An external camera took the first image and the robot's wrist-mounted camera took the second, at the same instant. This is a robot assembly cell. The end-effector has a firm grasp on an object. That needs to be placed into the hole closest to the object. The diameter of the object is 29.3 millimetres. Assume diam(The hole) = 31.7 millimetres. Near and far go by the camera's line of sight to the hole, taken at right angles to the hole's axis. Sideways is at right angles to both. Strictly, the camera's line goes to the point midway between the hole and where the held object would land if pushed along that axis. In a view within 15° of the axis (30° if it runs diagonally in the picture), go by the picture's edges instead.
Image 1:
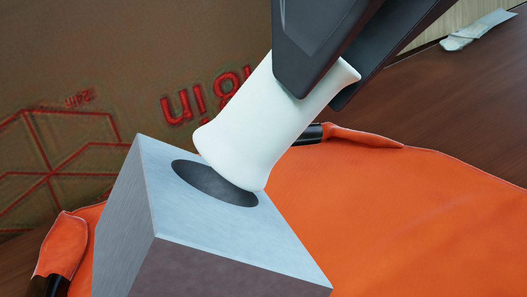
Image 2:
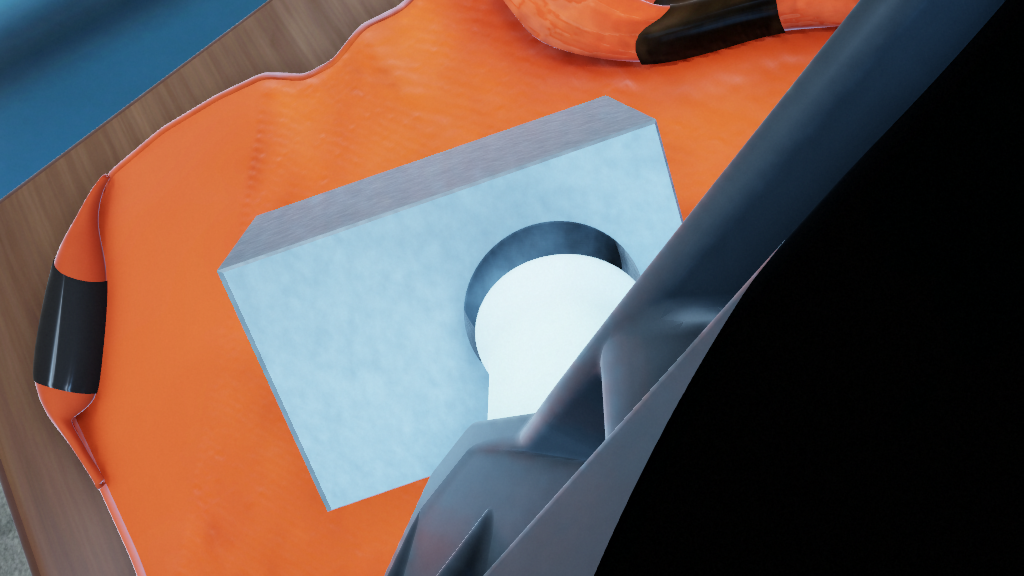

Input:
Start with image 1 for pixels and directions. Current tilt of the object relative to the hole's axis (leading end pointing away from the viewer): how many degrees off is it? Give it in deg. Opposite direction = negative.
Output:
6
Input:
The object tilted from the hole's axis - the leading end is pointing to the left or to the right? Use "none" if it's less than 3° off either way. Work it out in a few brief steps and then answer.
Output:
Leading end at [227, 162]
30 mm back along its center line: [286, 92]
If it were straight, that would be at [267, 79]
The difference has a component of 22.3 px to the right
At about 3.16 px/mm, that's 22.3 / 3.16 = 7.1 mm
Its tail end leans asin(7.1 / 30) = 14° that way, so its leading end points to the left
Final answer: Left
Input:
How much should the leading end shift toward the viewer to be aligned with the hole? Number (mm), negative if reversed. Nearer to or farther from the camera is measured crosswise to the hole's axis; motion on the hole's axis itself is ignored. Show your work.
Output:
Image 1: leading end at [227, 162], hole at [215, 182]
Image 2: leading end at [564, 329], hole at [555, 310]
Let g be the gap along the axis, d the offset away from image 1's camera, and s the offset to the right in image 1
s ≈ 0.6 mm
In image 1 it looks 7.6 mm out along the axis: 0.96 g + 0.28 d = 7.6
In image 2 it looks 0.0 mm across the axis (right is positive): 0.89 d - 0.45 s = 0.0
Solving: g = 7.8 mm, d = 0.3 mm
Final answer: 0.3
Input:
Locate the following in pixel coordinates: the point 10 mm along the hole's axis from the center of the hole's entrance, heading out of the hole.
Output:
[228, 155]
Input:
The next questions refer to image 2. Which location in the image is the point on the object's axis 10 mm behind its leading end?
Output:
[567, 365]
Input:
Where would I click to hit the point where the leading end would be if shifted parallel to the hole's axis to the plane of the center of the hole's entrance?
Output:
[556, 313]
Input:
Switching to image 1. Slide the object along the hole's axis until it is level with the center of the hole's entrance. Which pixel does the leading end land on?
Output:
[217, 182]
